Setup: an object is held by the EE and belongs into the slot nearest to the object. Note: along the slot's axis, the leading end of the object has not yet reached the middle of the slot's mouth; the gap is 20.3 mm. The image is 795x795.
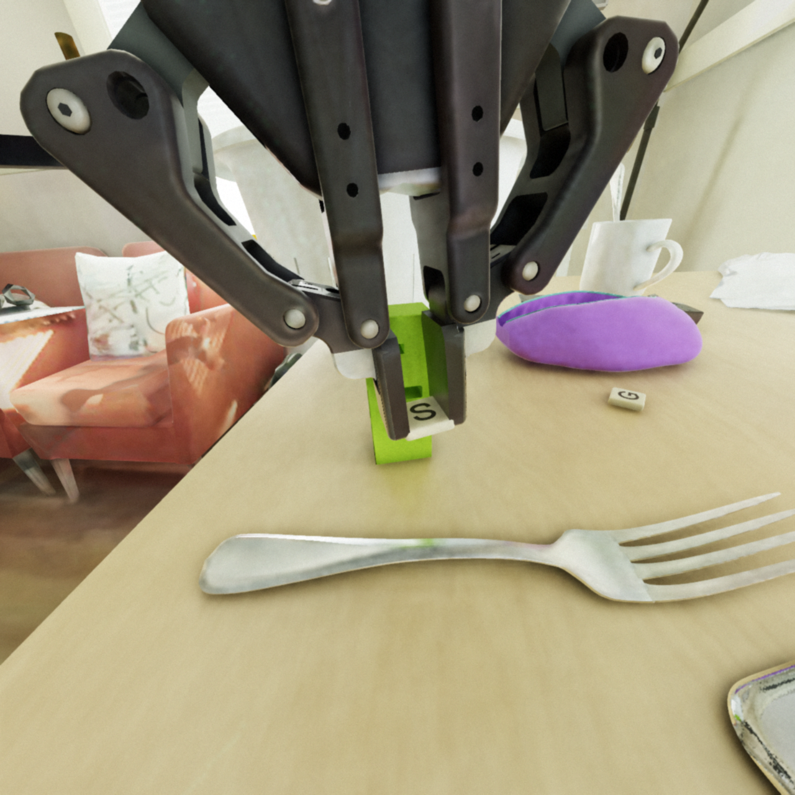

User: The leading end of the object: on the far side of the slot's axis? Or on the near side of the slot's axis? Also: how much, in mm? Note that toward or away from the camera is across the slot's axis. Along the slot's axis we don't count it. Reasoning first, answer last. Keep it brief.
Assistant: Leading end at (415, 404), slot at (401, 393)
Gap along the axis ≈ 20.3 mm
Pushed straight in, it lands at (407, 382)
Its miss has a component of 8.9 px to the near side
Scale that way ≈ 1.84 px/mm
Offset = 8.9 / 1.84 = 4.8 mm
So: Near side, 4.8 mm
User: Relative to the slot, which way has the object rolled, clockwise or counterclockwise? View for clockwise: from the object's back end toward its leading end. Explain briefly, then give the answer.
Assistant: Across its leading end, its midline runs from (393, 410) to (437, 398)
Matched to the slot, that would run from (393, 407) to (437, 400)
So it's rolled about 6° counterclockwise
So: Counterclockwise
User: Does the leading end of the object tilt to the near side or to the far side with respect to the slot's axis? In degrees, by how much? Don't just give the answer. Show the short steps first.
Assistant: If it were straight, the object would be seen about 33° from end-on
It's seen about 35° from end-on
Its back end leans 35 - 33 = 2° to the far side, so its leading end points to the near side
So: Near side, 2°
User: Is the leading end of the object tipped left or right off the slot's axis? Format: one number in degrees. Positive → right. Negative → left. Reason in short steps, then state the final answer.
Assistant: Leading end at (415, 404)
10 mm back along its center line: (423, 417)
If it were straight, that would be at (421, 417)
The difference has a component of 2.0 px right
At about 2.63 px/mm, that's 2.0 / 2.63 = 0.8 mm
Its back end leans asin(0.8 / 10) = 5° that way, so its leading end points left
So: -5
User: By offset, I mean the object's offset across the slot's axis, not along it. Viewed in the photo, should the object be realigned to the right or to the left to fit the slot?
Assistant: Left
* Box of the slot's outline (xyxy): [379, 385, 422, 402]
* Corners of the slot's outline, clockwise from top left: (379, 390), (422, 385), (422, 397), (380, 402)
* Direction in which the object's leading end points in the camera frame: [-0.23, -0.48, 0.84]
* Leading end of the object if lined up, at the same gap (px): (409, 417)
